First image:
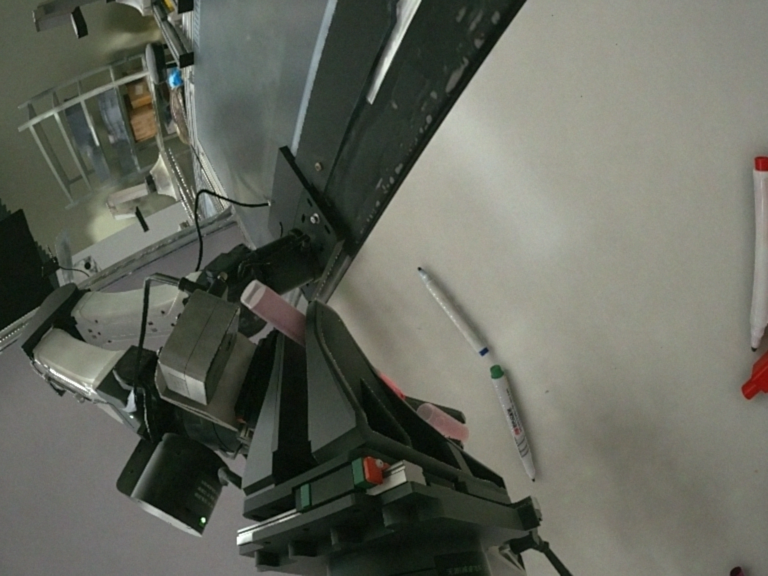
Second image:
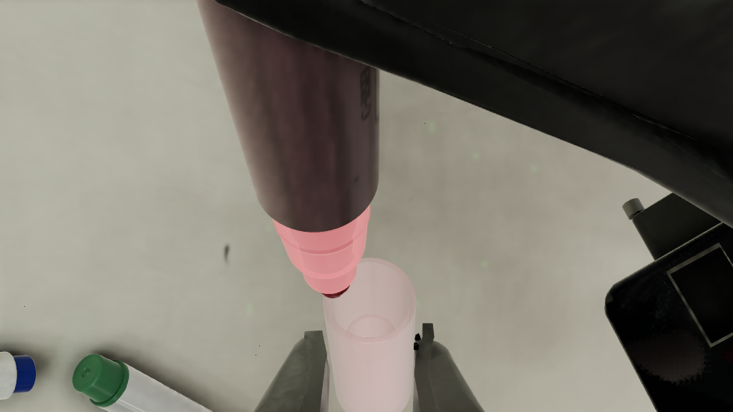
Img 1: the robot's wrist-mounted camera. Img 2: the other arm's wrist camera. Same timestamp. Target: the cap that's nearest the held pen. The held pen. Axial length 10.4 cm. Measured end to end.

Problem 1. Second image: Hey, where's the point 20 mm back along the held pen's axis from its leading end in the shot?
x=324, y=210
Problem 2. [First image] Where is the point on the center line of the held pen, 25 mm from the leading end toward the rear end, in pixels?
x=374, y=379
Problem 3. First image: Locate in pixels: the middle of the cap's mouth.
x=424, y=413
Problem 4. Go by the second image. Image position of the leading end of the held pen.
x=335, y=290
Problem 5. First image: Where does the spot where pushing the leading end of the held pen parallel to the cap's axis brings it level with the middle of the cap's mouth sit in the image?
x=418, y=408
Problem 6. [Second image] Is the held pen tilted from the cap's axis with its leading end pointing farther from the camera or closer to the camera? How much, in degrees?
0.4° farther
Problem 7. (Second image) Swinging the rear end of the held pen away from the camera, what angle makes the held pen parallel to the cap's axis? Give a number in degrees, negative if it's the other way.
0.4
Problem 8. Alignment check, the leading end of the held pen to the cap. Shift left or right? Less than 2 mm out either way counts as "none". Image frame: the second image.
right
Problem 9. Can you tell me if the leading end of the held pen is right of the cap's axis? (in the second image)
no
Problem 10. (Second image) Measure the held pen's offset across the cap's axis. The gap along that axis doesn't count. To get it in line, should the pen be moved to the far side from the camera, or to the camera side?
To the far side from the camera, 4 mm.
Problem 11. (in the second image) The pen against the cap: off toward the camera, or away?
toward the camera
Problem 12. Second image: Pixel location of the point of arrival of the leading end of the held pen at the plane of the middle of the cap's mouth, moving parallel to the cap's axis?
x=341, y=332
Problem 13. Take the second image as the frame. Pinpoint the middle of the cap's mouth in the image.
x=369, y=299
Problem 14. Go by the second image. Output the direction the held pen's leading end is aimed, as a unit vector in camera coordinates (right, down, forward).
[0.02, 0.47, 0.88]
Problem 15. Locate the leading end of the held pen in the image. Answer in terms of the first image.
x=403, y=399
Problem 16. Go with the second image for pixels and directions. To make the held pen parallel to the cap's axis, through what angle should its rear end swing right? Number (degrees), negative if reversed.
-0.1
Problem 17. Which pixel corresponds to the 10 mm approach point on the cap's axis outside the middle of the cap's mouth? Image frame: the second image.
x=367, y=268
